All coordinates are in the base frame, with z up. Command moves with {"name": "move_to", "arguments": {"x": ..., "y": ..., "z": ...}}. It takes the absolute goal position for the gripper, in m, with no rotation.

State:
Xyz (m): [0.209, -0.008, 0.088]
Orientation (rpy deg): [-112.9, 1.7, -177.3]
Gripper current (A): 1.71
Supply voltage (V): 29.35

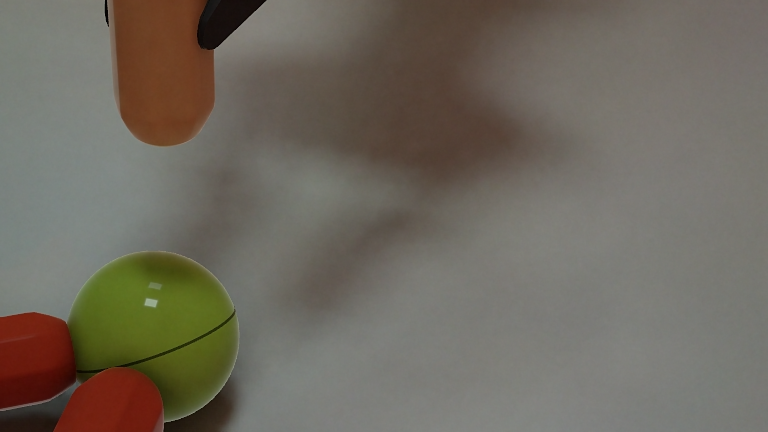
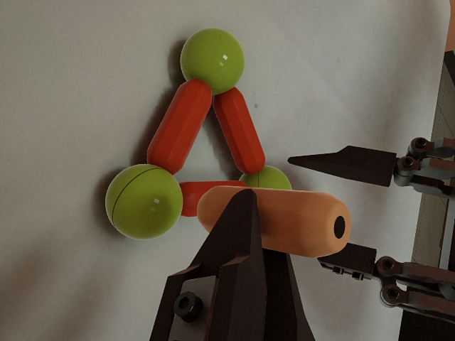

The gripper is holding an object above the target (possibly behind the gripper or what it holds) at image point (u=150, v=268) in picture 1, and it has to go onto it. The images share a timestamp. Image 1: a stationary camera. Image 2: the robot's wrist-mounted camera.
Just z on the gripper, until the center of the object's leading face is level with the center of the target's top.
{"name": "move_to", "arguments": {"x": 0.209, "y": -0.008, "z": 0.083}}
